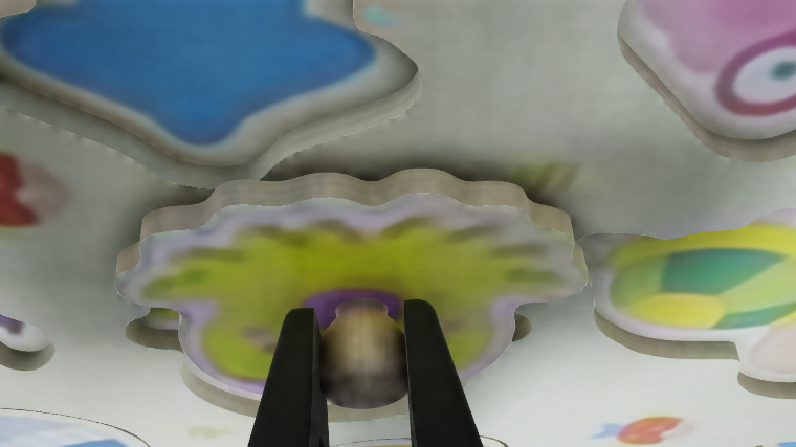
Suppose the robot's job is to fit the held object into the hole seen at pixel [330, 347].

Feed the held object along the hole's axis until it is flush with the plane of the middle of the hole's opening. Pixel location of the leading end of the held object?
(353, 268)

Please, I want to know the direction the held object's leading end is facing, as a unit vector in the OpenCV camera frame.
[-0.06, -0.83, 0.55]

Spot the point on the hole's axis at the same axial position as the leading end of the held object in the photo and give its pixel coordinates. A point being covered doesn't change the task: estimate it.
(330, 364)

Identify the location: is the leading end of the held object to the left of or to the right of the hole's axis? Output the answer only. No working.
right

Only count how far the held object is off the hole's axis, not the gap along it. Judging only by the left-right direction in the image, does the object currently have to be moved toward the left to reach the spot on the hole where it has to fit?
Yes

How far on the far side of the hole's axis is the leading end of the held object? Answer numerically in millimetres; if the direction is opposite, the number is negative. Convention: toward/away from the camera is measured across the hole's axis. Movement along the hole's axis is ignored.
-24.3

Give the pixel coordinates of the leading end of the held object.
(354, 287)

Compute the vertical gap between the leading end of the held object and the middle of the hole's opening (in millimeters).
2.9

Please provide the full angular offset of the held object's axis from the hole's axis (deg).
1
